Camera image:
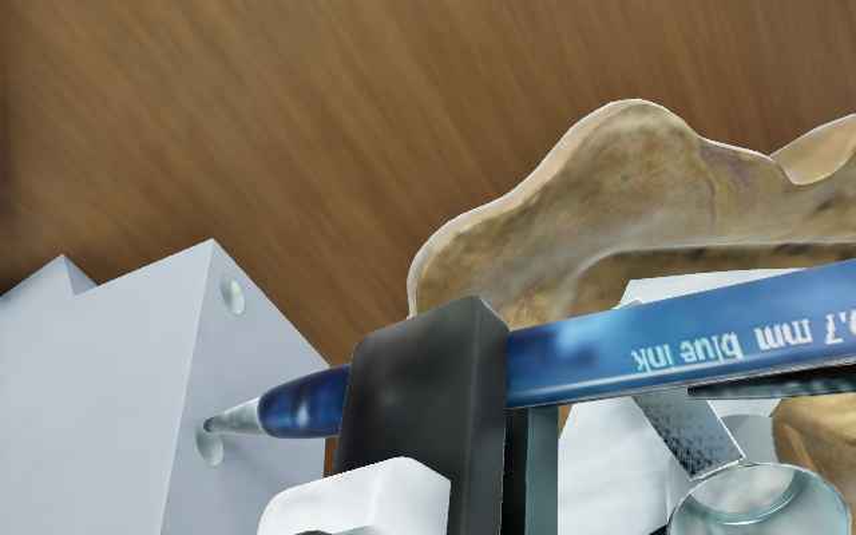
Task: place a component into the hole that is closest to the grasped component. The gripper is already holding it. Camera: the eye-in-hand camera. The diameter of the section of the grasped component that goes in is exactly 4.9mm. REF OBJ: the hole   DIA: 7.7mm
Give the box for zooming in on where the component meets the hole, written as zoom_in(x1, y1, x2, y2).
zoom_in(120, 240, 380, 500)
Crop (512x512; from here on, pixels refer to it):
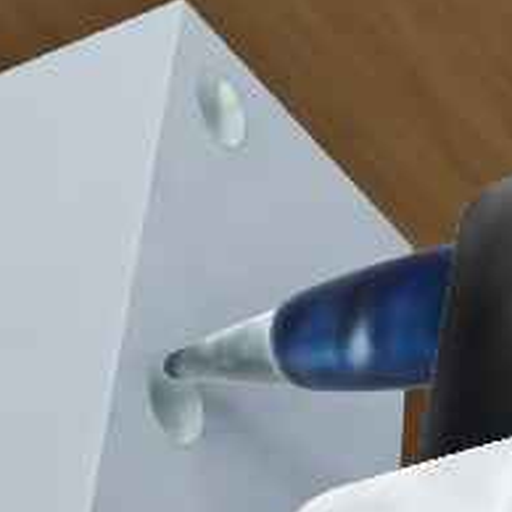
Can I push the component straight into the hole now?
No. Tilt the component's tail end 6° up in the image and 19° away from the camera, pivoting on its leading end. Move the component 0.28 cm down in the image. Then slide it straight in.
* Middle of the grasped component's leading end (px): [167, 367]
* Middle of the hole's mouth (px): [176, 398]
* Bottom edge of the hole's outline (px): [190, 441]
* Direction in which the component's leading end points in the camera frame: [-0.78, 0.21, 0.60]
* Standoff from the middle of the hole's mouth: 0.04 cm
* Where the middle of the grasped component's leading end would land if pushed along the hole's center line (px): [163, 368]
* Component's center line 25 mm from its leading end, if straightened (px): [419, 279]
